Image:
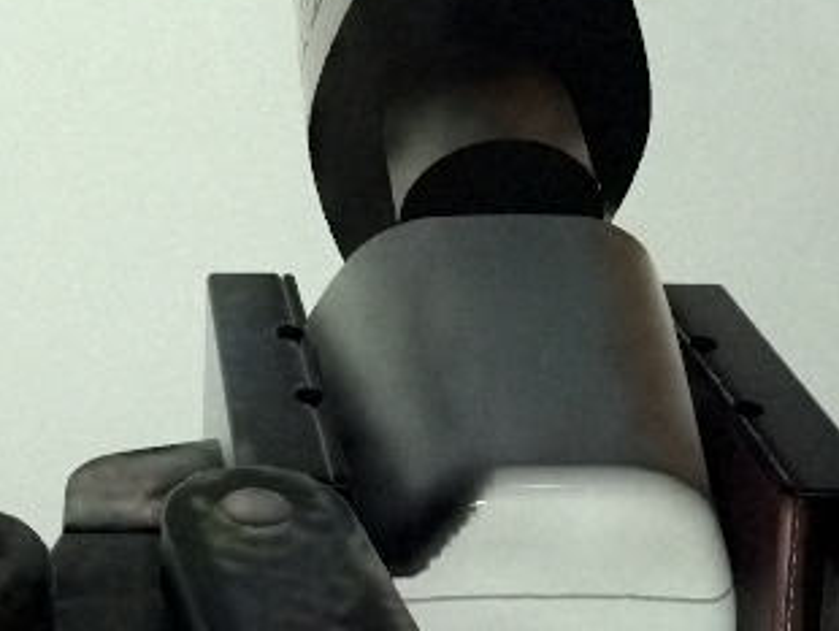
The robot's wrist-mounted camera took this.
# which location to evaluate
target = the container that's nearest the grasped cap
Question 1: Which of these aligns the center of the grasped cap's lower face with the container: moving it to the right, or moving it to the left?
Right
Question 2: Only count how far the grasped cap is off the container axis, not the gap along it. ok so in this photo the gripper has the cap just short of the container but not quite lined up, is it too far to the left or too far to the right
too far to the left
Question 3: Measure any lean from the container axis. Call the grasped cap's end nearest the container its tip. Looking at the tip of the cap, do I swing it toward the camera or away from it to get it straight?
Away
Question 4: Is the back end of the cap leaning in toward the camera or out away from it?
away
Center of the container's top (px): (501, 219)
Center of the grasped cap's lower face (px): (474, 405)
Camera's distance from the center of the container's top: 17.9 cm
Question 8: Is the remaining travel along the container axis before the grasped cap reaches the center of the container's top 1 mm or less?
No
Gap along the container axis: 20.4 mm
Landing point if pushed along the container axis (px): (438, 231)
